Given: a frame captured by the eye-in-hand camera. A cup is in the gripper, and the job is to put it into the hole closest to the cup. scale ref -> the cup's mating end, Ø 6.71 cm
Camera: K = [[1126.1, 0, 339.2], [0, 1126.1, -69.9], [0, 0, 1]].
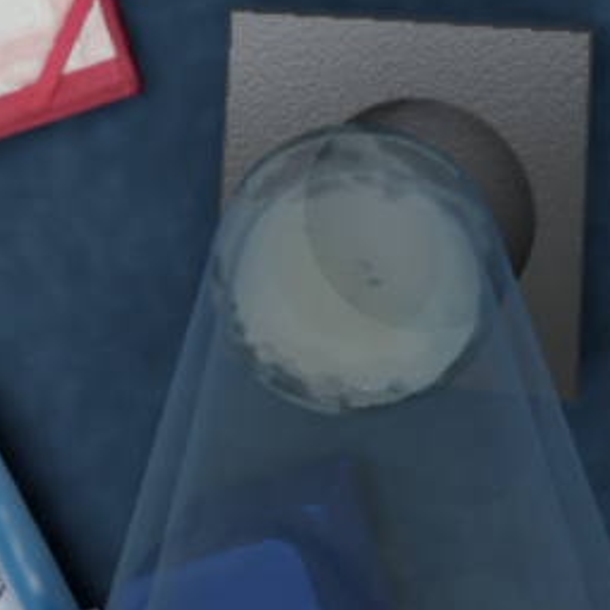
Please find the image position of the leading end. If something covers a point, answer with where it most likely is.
(356, 258)

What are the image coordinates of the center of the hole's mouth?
(417, 214)

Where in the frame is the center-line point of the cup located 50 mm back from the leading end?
(361, 364)

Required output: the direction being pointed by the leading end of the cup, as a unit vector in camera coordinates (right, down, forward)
[0.00, -0.12, 0.99]

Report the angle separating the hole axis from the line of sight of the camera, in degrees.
15°

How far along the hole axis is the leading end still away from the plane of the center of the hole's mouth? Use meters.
Can't tell exactly from nearly end-on: probably 0.0540 to 0.0890 m. A look from the side would settle it.

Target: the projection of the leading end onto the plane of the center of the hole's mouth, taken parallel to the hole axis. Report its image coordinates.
(402, 192)

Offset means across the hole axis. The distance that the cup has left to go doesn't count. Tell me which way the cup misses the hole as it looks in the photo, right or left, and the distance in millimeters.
Left, 4.4 millimeters

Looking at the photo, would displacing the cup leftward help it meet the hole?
No

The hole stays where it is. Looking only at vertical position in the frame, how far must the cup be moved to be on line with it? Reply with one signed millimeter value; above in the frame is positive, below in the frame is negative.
-6.4 mm

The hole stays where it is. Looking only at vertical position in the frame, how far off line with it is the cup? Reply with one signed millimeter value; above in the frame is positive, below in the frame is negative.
+6.4 mm

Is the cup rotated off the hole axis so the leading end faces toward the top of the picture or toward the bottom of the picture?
up
